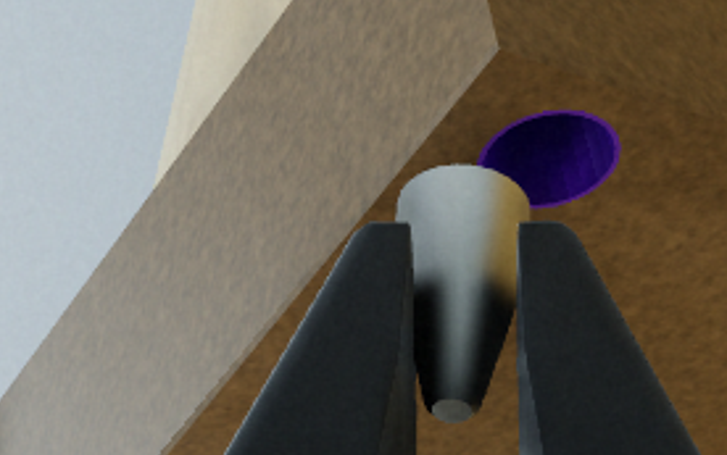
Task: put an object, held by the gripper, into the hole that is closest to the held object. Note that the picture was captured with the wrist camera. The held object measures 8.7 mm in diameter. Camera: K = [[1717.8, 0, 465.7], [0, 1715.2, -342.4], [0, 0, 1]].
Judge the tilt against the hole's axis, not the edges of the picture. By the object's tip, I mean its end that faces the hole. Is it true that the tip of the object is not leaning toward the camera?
Yes
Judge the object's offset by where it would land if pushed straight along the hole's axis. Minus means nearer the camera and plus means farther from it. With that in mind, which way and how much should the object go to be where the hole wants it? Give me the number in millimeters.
+3 mm
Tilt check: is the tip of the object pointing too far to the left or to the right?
right
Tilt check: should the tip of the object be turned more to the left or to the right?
left
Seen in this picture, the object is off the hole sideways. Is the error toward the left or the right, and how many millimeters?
Toward the left, 6 mm
